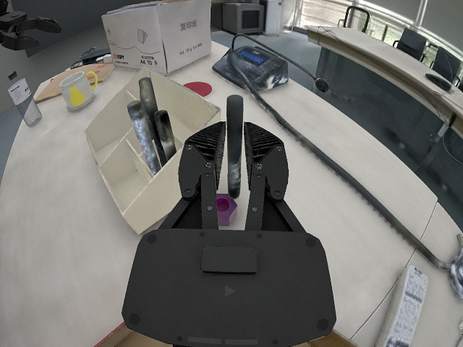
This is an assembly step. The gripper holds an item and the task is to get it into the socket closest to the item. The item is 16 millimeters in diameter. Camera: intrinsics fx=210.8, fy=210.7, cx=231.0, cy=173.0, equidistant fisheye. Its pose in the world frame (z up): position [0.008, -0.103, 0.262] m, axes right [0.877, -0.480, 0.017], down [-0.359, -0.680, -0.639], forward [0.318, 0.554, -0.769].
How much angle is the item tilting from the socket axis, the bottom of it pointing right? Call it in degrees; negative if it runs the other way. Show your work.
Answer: Bottom at (234, 195)
50 mm back along its center line: (234, 170)
If it were straight, that would be at (235, 170)
The difference has a component of 0.9 px left
At about 0.89 px/mm, that's 0.9 / 0.89 = 1.0 mm
Its top leans asin(1.0 / 50) = 1° that way, so its bottom points right
=> 1
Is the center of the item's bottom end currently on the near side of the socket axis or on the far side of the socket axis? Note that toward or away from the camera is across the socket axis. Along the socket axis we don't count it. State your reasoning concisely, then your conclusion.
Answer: Bottom at (234, 195), socket at (221, 204)
Gap along the axis ≈ 5.0 mm
Pushed straight in, it lands at (233, 197)
Its miss has a component of 7.5 px to the far side
Scale that way ≈ 0.64 px/mm
Offset = 7.5 / 0.64 = 11.7 mm
=> far side
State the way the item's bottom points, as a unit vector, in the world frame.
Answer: [0.02, -0.01, -1.00]
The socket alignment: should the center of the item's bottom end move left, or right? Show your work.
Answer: Bottom at (234, 195), socket at (221, 204)
Gap along the axis ≈ 5.0 mm
Pushed straight in, it lands at (233, 197)
Its miss has a component of 12.3 px right
Scale that way ≈ 0.76 px/mm
Offset = 12.3 / 0.76 = 16.2 mm
=> left
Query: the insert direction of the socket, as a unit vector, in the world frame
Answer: [0.00, 0.00, -1.00]
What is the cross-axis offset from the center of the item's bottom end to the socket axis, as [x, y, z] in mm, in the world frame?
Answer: [-19.8, -2.6, 0.0]
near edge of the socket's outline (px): (221, 211)
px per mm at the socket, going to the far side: 0.7
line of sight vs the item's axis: 34°
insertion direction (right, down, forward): [-0.02, 0.64, 0.77]
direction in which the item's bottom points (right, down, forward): [0.00, 0.64, 0.77]
